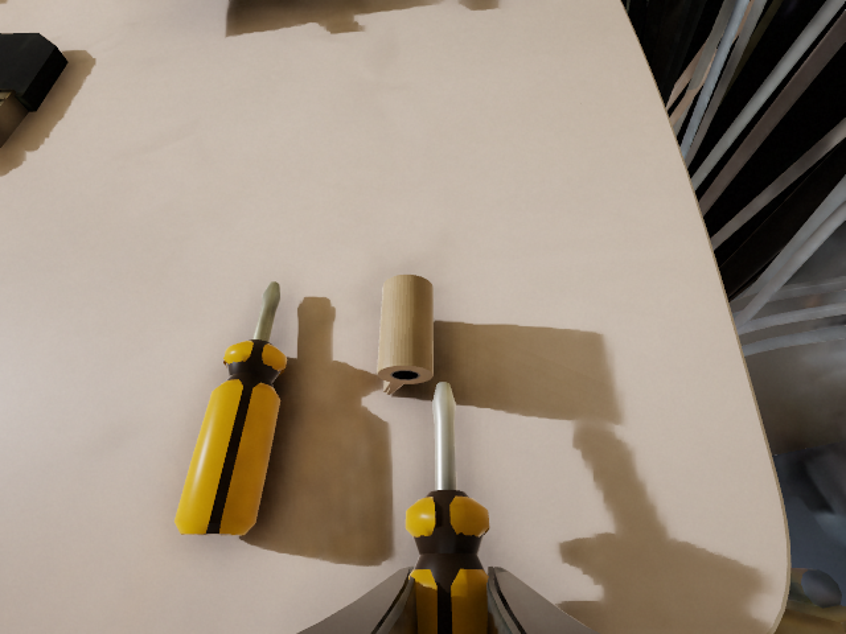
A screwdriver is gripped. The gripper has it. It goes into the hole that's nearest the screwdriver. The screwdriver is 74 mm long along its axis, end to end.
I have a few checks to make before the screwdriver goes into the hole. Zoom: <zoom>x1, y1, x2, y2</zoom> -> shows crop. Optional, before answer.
<zoom>360, 340, 550, 530</zoom>
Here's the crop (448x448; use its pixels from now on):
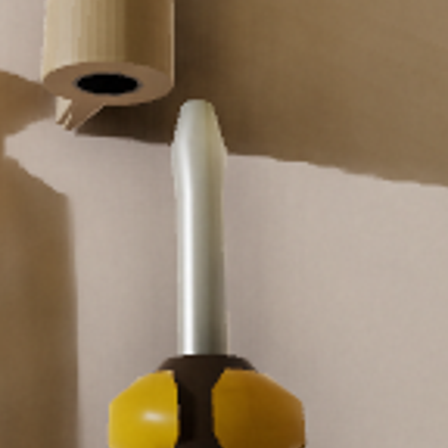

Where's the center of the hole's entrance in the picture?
(107, 84)

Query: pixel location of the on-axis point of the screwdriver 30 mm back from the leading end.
(207, 430)

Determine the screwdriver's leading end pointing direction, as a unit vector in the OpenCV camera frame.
[0.00, -0.82, 0.57]

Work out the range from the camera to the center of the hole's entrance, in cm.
9.9 cm

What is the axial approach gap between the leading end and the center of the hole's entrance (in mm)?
2.6 mm

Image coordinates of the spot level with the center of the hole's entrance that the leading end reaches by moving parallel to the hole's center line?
(196, 82)

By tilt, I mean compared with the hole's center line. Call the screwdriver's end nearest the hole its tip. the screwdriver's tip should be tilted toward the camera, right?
yes

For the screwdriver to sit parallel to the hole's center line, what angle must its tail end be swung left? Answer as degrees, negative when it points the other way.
0

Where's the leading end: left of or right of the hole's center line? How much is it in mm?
right, 9.4 mm

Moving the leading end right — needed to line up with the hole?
no
